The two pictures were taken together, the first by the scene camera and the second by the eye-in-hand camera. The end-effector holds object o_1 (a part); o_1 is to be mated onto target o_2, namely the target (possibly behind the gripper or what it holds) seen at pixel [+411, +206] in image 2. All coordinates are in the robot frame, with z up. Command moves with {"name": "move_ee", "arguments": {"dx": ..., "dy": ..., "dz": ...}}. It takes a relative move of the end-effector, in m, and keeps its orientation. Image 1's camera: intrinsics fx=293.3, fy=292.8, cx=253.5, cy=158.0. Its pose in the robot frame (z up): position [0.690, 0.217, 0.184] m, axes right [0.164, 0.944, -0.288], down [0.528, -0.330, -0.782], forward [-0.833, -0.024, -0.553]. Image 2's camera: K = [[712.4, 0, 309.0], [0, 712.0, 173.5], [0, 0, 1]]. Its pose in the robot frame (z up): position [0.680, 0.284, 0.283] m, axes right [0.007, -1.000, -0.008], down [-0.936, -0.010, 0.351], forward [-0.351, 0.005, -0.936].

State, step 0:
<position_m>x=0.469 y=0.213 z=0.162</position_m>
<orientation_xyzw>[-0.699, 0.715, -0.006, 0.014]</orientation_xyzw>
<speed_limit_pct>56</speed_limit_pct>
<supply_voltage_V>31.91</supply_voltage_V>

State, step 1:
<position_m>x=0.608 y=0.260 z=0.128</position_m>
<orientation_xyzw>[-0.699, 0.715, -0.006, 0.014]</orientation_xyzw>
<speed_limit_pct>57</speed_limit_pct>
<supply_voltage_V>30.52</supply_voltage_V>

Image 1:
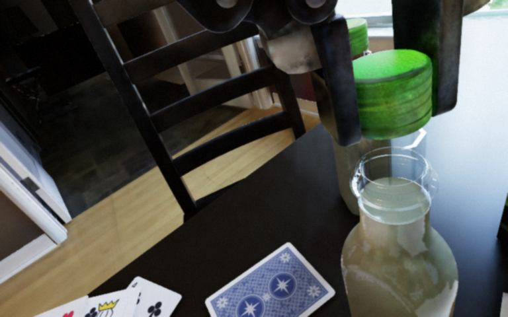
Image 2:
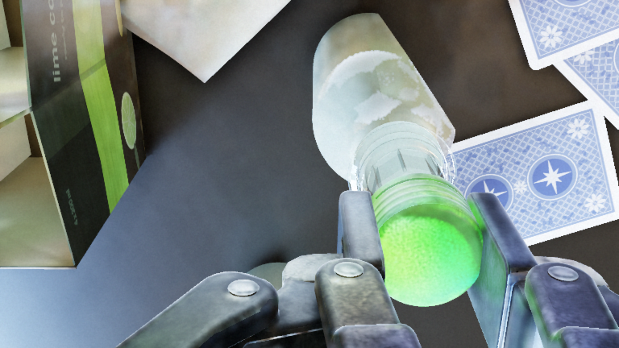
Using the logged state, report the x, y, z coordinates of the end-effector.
x=0.608 y=0.260 z=0.128
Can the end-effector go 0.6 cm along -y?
{"name": "move_ee", "arguments": {"dx": 0.000, "dy": -0.006, "dz": 0.000}}
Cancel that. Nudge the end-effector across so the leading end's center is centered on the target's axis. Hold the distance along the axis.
{"name": "move_ee", "arguments": {"dx": 0.002, "dy": 0.000, "dz": 0.000}}
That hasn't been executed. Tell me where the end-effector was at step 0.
x=0.469 y=0.213 z=0.162
